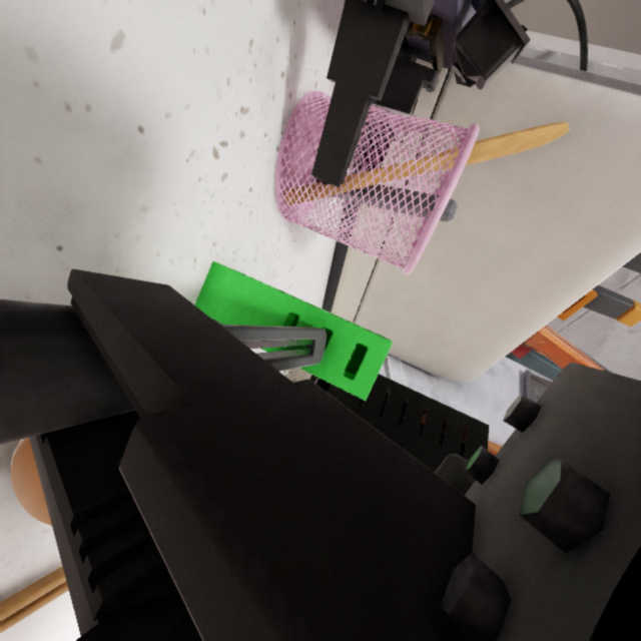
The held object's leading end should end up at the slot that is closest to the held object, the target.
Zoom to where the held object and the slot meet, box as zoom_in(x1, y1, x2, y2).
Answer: zoom_in(230, 270, 370, 410)
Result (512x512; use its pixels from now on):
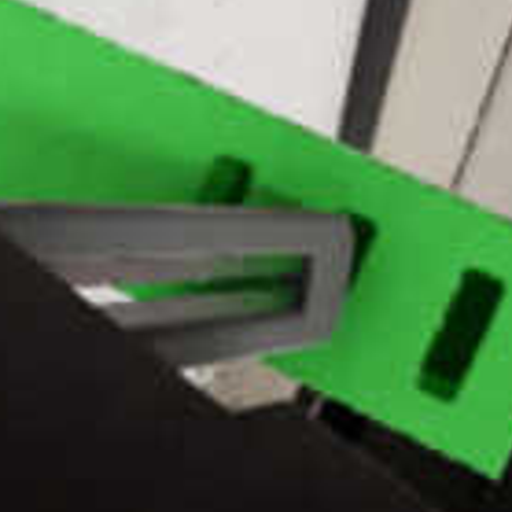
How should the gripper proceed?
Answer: Swing the held object's rear end 20° right, pivoting on its leading end. Turn it 14° clockwise, as seen from its rear end. Then guide it straight in.
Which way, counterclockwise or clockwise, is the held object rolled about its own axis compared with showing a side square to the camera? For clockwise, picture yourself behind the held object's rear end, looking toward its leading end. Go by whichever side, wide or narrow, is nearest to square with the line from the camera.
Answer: Clockwise
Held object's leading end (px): (333,275)
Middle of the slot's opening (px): (332,274)
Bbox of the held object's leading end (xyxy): [307, 216, 359, 335]
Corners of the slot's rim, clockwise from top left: (339,205), (380,223), (326,344), (285,324)
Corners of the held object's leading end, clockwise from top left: (325,216), (359,224), (341,335), (307,326)
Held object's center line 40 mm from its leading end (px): (111,293)
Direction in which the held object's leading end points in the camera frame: [0.50, 0.04, 0.86]
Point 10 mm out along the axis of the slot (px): (317,281)
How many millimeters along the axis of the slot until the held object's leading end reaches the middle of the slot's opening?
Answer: Hard to tell when looking along the axis: probably 0 to 10 mm. A look from the side would settle it.
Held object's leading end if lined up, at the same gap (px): (331,275)
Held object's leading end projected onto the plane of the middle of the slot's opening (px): (334,275)
